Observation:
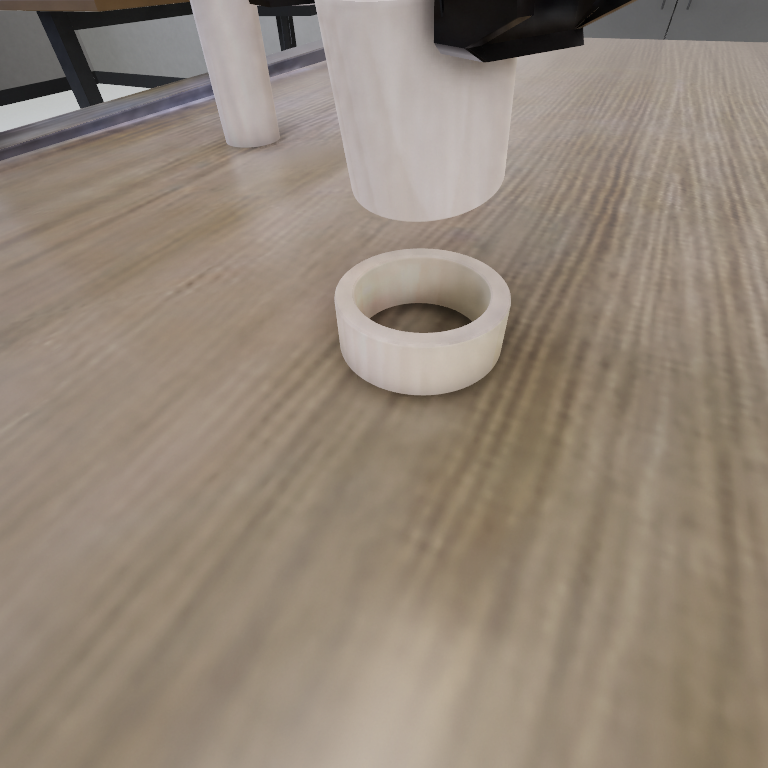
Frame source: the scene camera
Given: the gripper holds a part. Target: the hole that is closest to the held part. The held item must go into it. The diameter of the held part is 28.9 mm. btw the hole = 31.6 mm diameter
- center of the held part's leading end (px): [426, 176]
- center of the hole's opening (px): [421, 289]
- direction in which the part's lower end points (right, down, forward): [0.12, 0.57, 0.82]
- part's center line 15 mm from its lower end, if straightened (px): [430, 81]
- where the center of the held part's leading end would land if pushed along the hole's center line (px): [421, 290]
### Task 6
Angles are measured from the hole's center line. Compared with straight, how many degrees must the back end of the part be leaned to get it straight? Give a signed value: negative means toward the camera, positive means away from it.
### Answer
+11°
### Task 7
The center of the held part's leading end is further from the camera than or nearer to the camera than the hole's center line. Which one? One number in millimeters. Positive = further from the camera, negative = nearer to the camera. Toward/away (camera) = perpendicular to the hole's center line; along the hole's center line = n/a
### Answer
-1
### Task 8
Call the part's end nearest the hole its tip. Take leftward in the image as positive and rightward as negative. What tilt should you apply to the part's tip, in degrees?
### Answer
5°
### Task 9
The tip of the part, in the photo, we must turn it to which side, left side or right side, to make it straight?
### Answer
left
